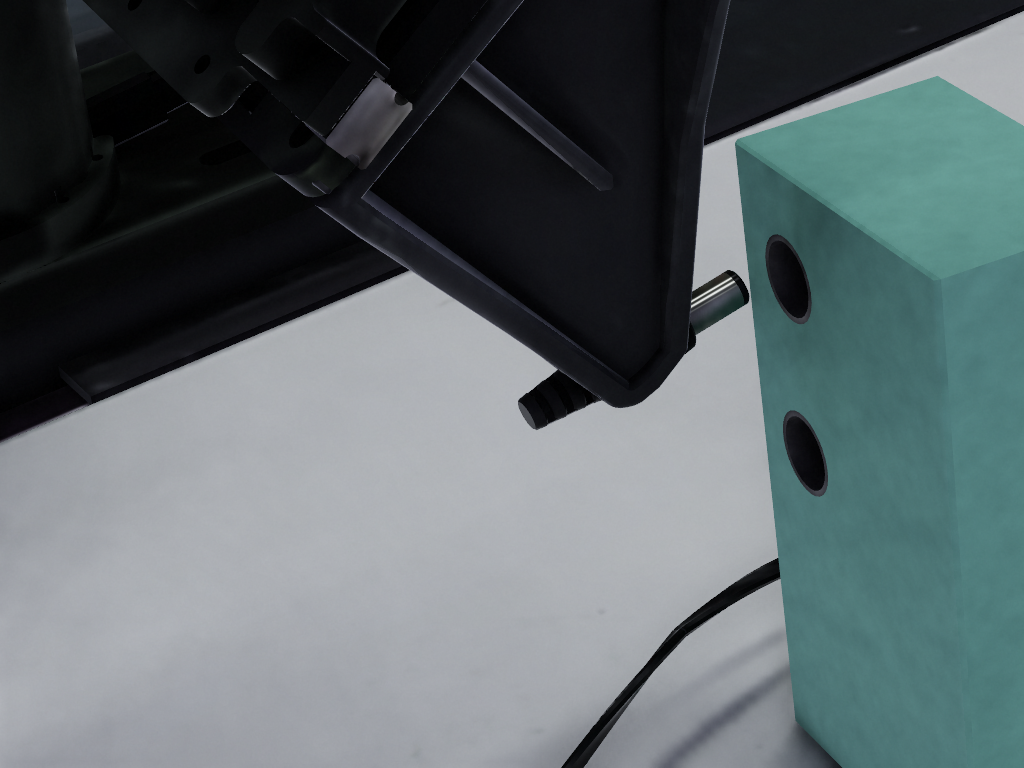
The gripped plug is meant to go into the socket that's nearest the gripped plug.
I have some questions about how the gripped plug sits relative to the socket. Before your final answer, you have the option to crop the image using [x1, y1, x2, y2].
[700, 180, 870, 350]
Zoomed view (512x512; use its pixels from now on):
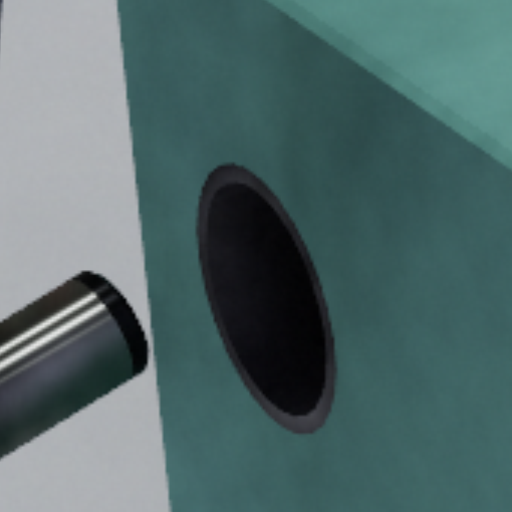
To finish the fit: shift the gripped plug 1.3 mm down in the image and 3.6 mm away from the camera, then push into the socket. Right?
No. That move goes the wrong way. Tilt the gripped plug's back end 12.4° up in the image and 3.8° toward the camera, pivoting on its leading end. Shift the gripped plug 1.3 mm down in the image and 3.6 mm toward the camera. Then guide it straight in.
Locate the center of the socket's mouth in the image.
(265, 299)
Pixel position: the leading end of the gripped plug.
(119, 317)
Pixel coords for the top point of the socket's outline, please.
(226, 182)
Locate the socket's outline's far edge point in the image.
(219, 314)
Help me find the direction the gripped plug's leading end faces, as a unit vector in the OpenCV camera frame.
[0.83, -0.51, 0.23]
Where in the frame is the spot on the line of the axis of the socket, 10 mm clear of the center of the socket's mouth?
(75, 362)
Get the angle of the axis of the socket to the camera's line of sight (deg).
66.7°
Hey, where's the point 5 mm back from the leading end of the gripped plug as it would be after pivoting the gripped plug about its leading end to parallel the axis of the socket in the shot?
(24, 349)
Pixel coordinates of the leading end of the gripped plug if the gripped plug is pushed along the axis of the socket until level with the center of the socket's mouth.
(227, 281)
